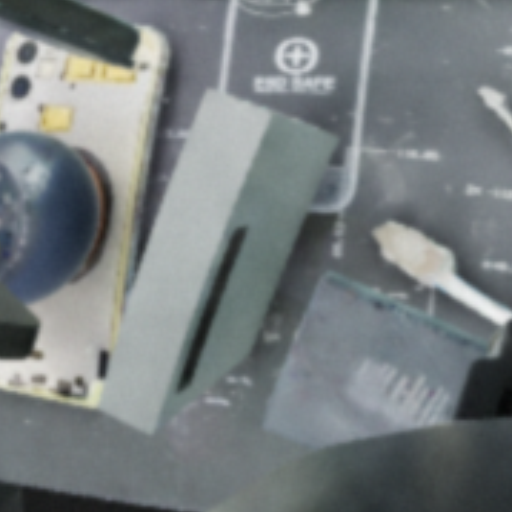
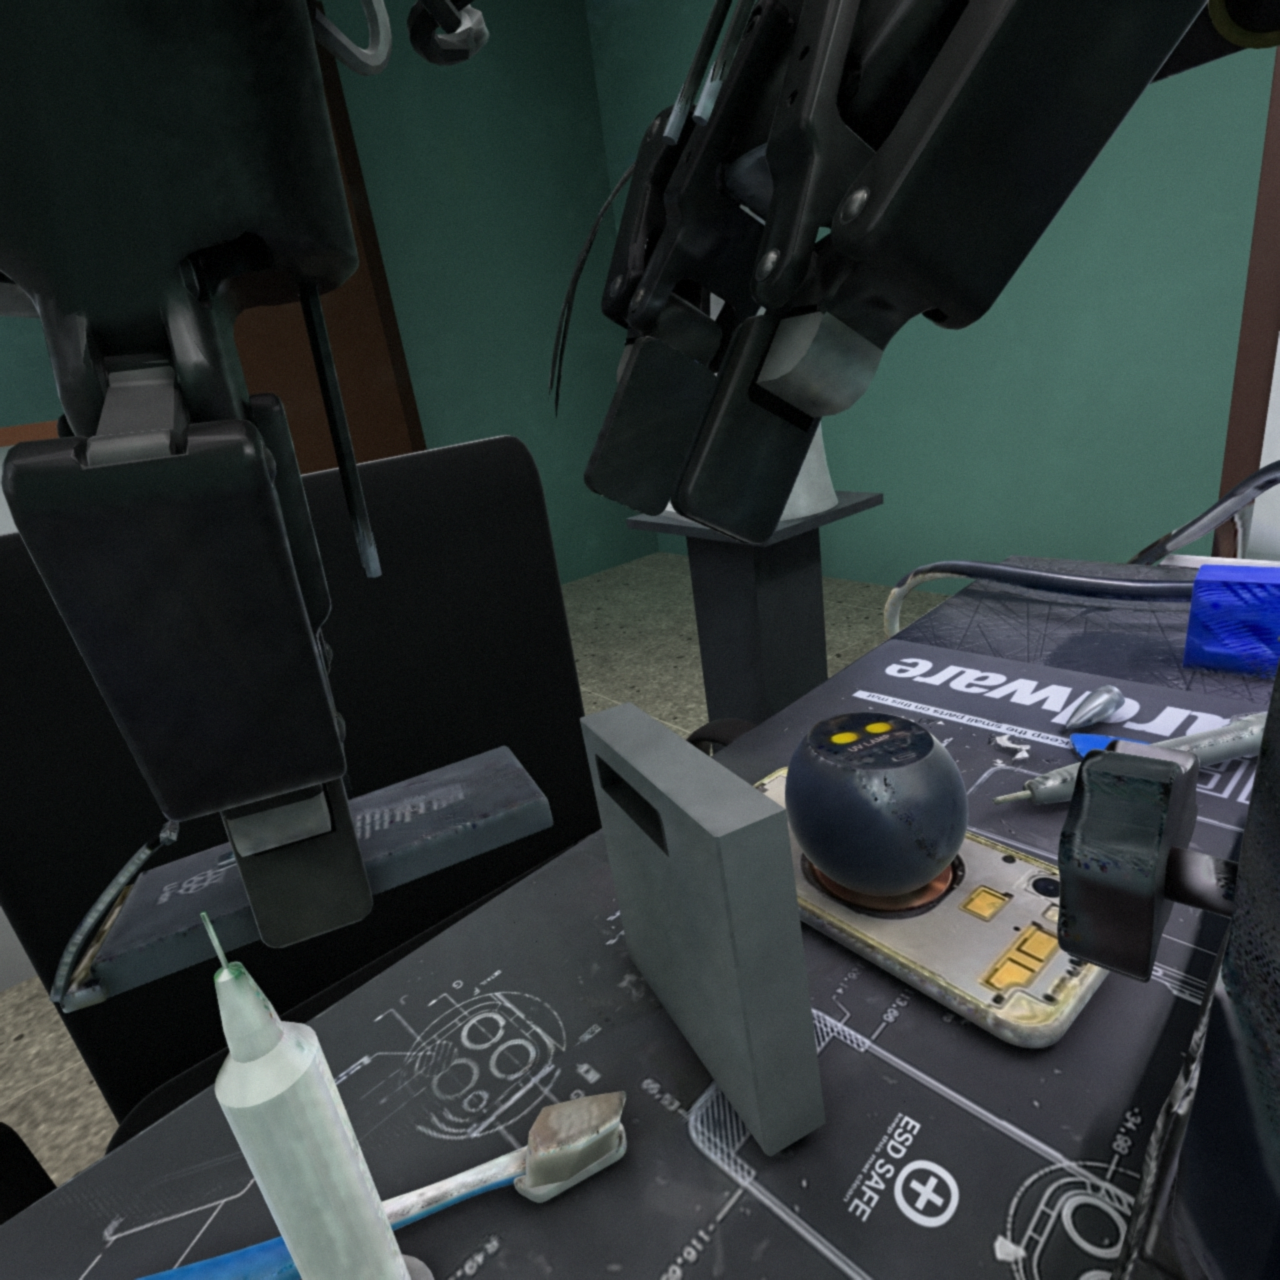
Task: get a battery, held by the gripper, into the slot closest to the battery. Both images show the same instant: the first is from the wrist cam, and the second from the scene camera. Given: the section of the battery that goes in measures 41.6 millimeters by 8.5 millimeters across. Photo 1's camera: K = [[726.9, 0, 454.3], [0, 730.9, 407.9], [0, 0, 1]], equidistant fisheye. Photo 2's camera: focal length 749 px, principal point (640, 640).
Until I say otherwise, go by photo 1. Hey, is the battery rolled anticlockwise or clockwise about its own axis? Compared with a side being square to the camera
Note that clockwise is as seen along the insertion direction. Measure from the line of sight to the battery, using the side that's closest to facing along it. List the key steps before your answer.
Across its leading end, its midline runs from (261, 422) to (321, 270)
Square to the camera, that would run from (254, 428) to (325, 270)
So it's rolled about 19° anticlockwise
So: Anticlockwise

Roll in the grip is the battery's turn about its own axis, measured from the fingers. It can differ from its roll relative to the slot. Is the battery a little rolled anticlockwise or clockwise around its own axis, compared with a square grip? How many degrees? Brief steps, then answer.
Across its leading end, its midline runs from (261, 422) to (321, 270)
Square in the fingers, that would run from (259, 425) to (323, 269)
So it's rolled about 5° anticlockwise
So: Anticlockwise, 5°

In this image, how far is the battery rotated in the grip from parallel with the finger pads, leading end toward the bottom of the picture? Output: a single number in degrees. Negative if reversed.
0

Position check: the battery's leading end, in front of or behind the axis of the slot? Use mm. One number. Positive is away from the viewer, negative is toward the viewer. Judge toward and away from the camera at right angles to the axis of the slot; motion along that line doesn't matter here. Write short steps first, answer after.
Photo 1: leading end at (289, 349), slot at (209, 311)
Photo 2: leading end at (530, 779), slot at (627, 799)
Let g be the gap along the axis, d the offset away from photo 1's camera, and s the offset downward in photo 1
s ≈ 0.3 mm
In photo 1 it looks 21.2 mm out along the axis: 0.97 g + 0.25 d = 21.2
In photo 2 it looks -13.4 mm across the axis (down is positive): 0.68 d - 0.73 s = -13.4
Solving: g = 26.9 mm, d = -19.4 mm
So: -19.4

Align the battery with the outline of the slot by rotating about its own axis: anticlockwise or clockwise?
Clockwise

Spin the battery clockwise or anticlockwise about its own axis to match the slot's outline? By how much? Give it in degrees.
Clockwise, 2°
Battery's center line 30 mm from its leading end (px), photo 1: (403, 400)
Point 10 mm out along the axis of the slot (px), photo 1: (242, 326)
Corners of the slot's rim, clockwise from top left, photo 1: (232, 235), (246, 232), (191, 379), (176, 391)
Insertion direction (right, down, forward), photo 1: [-0.91, -0.41, -0.11]
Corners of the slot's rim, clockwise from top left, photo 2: (595, 753), (658, 812), (665, 852), (602, 788)
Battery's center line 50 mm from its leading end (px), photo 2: (330, 851)
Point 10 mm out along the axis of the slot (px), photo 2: (595, 811)
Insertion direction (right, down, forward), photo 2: [0.90, -0.27, 0.35]
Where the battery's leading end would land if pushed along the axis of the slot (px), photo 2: (623, 747)
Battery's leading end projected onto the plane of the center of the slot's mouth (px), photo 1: (191, 304)
